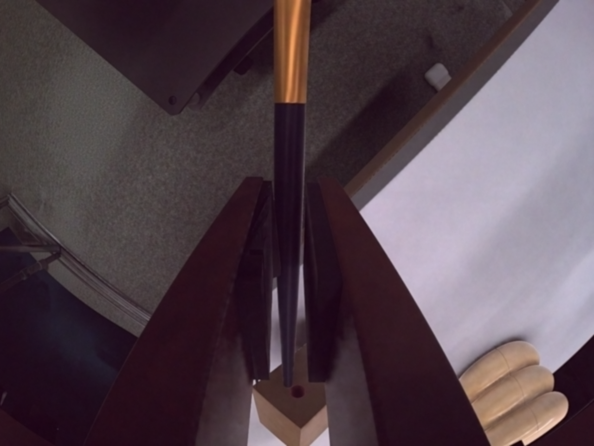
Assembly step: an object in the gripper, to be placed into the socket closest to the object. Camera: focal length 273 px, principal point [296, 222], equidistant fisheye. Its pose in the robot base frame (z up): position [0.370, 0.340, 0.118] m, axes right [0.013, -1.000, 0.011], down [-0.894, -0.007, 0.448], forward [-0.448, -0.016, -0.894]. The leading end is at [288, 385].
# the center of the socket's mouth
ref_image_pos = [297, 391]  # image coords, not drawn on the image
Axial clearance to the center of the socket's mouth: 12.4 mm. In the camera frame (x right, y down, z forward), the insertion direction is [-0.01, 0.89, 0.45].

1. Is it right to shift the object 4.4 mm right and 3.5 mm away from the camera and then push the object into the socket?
Yes. It's already straight, so go ahead.
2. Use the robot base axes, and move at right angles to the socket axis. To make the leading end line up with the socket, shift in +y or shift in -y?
-y
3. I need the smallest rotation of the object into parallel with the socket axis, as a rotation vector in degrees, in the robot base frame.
[0, -1, 0]
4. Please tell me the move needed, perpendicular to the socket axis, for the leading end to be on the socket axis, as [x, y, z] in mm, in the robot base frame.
[0.0, -4.5, -3.5]
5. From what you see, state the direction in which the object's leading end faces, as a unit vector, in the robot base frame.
[-1.00, 0.01, 0.01]
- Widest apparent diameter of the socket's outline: 15 px
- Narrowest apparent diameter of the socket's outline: 13 px
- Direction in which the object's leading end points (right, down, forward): [-0.02, 0.90, 0.44]
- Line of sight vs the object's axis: 30°
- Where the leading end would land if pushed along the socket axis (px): [288, 397]
